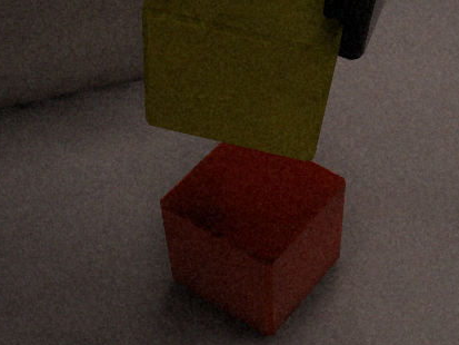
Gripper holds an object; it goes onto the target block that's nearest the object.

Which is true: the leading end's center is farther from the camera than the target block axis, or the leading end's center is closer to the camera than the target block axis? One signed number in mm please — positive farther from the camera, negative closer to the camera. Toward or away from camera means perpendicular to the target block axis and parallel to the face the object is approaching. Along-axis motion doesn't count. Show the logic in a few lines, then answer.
Leading end at (245, 83), target block at (253, 189)
Gap along the axis ≈ 32.1 mm
Pushed straight on, it lands at (250, 196)
Its miss has a component of 7.6 px closer to the camera
Scale that way ≈ 3.59 px/mm
Offset = 7.6 / 3.59 = 2.1 mm
So: -2.1
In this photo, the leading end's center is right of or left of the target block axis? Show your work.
Leading end at (245, 83), target block at (253, 189)
Gap along the axis ≈ 32.1 mm
Pushed straight on, it lands at (250, 196)
Its miss has a component of 3.3 px left
Scale that way ≈ 4.73 px/mm
Offset = 3.3 / 4.73 = 0.7 mm
So: left
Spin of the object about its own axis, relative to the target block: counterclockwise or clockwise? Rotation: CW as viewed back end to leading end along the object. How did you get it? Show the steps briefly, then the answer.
Across its leading end, its midline runs from (164, 64) to (326, 102)
Matched to the target block, that would run from (180, 41) to (312, 126)
So it's rolled about 25° counterclockwise
So: counterclockwise
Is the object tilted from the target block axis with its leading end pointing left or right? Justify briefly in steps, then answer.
Leading end at (245, 83)
10 mm back along its center line: (250, 44)
If it were straight, that would be at (243, 40)
The difference has a component of 6.1 px right
At about 5.75 px/mm, that's 6.1 / 5.75 = 1.1 mm
Its back end leans asin(1.1 / 10) = 6° that way, so its leading end points left
So: left
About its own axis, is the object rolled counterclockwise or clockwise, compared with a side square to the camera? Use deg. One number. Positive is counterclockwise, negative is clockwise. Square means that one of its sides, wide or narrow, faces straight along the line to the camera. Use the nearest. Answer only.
-7
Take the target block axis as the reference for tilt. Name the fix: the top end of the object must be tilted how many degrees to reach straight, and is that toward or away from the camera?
6 degrees away from the camera
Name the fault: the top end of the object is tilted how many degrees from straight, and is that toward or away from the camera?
6 degrees toward the camera
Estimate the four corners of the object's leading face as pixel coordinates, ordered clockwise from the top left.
(184, 7), (338, 44), (312, 165), (142, 126)
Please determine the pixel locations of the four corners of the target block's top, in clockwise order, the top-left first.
(155, 201), (239, 119), (349, 177), (269, 267)
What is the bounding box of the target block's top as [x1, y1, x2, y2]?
[155, 119, 349, 267]
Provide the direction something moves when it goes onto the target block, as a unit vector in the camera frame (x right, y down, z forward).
[-0.05, 0.59, 0.81]
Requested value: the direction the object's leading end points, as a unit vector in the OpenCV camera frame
[-0.16, 0.50, 0.85]
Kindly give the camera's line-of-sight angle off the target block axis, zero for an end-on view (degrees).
41°
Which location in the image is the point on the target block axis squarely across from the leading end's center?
(249, 75)
